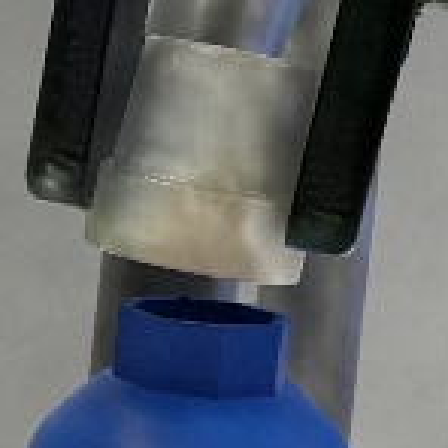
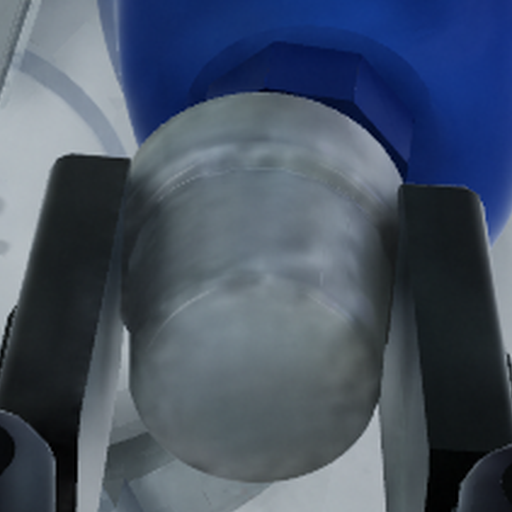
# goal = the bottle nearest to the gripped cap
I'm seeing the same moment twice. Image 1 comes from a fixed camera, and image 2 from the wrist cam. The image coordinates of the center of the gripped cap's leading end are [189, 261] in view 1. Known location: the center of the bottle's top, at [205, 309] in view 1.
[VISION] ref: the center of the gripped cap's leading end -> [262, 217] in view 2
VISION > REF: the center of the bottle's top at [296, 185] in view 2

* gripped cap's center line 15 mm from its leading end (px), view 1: [217, 128]
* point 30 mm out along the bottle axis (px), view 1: [231, 38]
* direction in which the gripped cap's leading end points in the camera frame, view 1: [-0.19, 0.95, 0.24]
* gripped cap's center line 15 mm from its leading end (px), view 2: [258, 321]
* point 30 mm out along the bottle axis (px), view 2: [249, 401]
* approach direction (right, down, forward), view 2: [0.15, -0.41, 0.90]
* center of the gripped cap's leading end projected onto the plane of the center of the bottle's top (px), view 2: [270, 183]
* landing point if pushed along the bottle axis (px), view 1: [184, 307]
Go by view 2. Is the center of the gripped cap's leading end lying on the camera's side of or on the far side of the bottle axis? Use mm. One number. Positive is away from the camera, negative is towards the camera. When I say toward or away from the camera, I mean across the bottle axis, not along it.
0.4
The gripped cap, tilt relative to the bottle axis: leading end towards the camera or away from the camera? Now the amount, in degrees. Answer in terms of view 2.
2 degrees away
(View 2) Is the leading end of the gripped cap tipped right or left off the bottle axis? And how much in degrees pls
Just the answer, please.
6 degrees left
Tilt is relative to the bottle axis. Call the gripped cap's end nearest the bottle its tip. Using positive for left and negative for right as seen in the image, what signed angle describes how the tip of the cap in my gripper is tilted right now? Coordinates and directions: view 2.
6°
